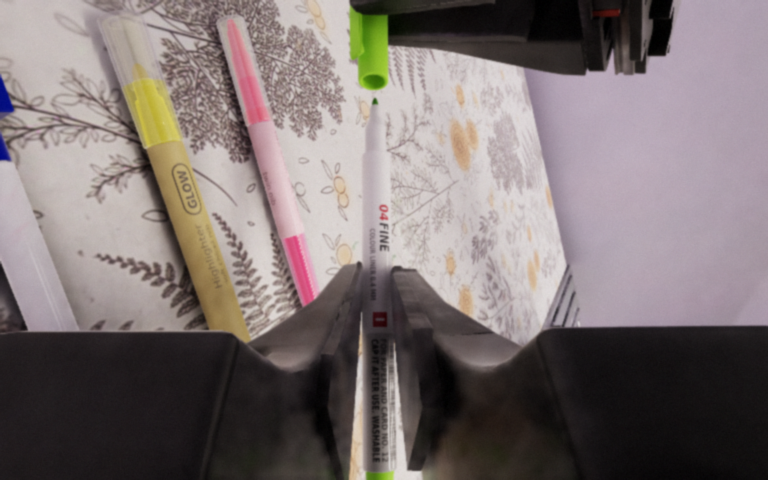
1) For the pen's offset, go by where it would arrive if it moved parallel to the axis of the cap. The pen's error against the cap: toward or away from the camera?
Away
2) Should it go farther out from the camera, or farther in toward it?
Farther in toward the camera, 3.4 mm.
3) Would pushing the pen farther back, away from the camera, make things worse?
Yes
